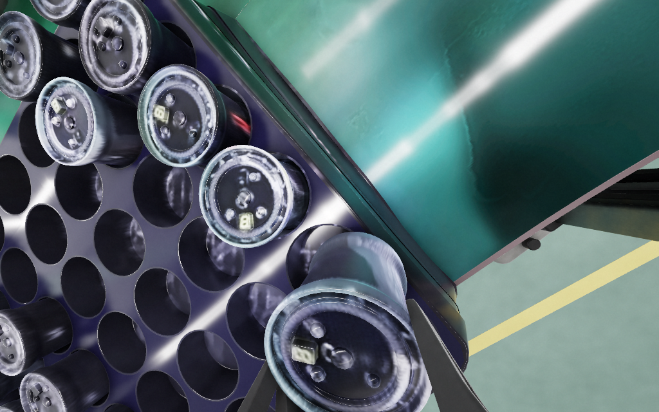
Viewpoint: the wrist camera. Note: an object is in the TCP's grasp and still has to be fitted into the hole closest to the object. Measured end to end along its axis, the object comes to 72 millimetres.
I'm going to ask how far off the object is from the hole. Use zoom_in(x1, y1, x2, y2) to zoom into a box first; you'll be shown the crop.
zoom_in(210, 132, 490, 412)
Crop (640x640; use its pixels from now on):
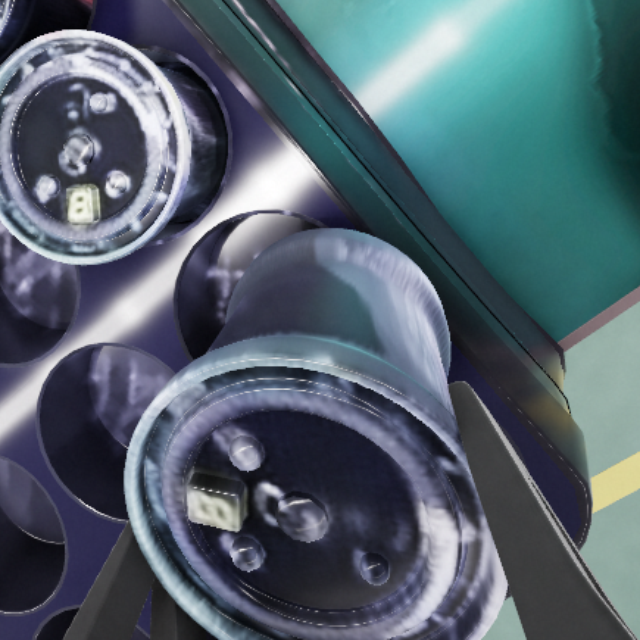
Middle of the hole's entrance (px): (270, 312)
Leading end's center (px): (334, 326)
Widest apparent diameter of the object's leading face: 215 px
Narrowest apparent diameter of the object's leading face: 187 px
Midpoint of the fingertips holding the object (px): (302, 448)
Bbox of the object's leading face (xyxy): [235, 226, 445, 419]
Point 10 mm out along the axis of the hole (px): (263, 323)
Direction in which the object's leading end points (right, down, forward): [0.22, -0.19, 0.96]
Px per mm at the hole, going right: 2.8
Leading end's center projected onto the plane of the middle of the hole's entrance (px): (336, 317)
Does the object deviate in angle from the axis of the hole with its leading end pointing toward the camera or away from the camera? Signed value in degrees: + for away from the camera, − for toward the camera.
-6
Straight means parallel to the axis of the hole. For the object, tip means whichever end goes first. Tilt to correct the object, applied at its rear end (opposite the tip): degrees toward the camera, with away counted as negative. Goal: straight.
6°
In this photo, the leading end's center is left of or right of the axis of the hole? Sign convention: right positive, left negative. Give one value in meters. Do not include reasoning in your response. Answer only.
0.0228
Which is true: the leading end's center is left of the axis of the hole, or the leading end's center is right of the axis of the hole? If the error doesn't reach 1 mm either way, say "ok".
Right
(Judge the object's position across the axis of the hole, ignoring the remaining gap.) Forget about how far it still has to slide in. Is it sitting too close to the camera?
Yes
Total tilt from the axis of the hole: 6 deg
